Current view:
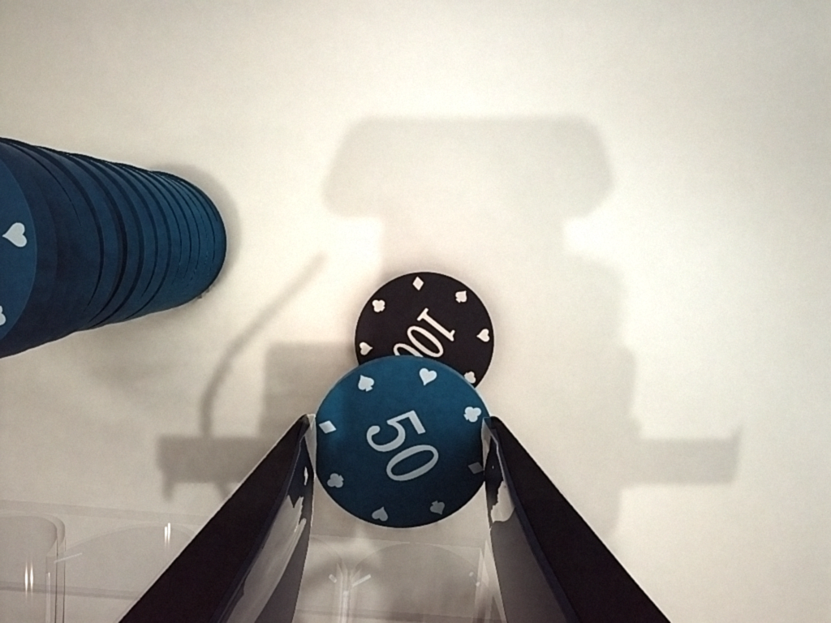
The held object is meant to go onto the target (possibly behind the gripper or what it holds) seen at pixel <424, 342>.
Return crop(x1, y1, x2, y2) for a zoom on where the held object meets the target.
crop(270, 230, 660, 620)
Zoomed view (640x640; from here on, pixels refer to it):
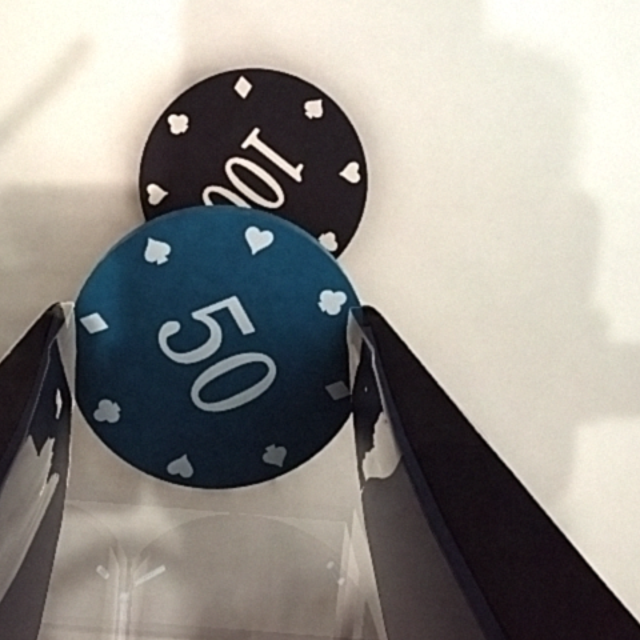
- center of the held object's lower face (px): x=218, y=344
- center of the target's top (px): x=253, y=183
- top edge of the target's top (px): x=253, y=67
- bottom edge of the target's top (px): x=253, y=296
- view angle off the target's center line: 9.4°
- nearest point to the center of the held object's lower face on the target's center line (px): x=258, y=208
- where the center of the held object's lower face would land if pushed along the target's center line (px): x=222, y=289

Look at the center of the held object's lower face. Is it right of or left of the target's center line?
left

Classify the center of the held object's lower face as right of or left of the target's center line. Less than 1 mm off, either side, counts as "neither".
left

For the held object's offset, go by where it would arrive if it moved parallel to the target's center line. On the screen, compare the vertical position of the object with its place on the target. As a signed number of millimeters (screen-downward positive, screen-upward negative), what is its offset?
+18.1 mm

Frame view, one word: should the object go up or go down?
up

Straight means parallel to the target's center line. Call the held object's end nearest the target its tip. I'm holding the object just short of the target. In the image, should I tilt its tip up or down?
Down
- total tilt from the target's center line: 6.1°
